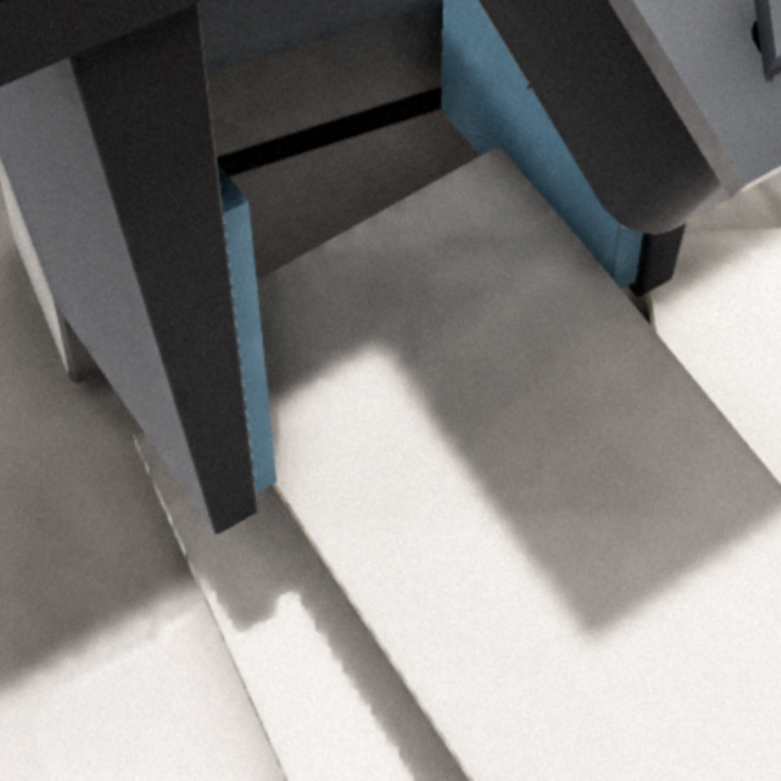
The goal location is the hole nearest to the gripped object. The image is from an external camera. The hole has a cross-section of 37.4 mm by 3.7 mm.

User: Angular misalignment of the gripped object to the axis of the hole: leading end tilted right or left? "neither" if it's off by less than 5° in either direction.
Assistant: left
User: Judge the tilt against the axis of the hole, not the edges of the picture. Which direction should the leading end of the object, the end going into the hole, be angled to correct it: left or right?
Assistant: right
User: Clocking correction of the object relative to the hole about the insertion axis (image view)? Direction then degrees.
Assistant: CW 6.1 deg
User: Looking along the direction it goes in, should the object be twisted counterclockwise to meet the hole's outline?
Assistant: No.
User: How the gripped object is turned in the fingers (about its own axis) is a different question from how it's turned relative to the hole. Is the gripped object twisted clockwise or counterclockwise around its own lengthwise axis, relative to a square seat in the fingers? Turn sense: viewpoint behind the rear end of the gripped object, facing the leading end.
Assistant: counterclockwise
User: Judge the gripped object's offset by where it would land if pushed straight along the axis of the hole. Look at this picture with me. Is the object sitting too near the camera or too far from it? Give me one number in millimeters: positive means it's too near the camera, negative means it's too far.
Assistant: +5.0 mm
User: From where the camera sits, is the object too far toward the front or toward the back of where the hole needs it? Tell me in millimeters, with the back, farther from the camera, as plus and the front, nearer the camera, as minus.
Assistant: -5.0 mm
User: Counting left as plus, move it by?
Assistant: -1.3 mm
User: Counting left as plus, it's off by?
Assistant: 1.3 mm
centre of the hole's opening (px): [307, 140]
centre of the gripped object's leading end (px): [343, 239]
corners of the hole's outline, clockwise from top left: [126, 186], [476, 75], [474, 98], [129, 208]
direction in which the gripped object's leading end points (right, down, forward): [-0.57, -0.69, 0.44]
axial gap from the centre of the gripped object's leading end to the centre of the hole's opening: 15.5 mm
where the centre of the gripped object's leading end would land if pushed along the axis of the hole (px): [282, 120]
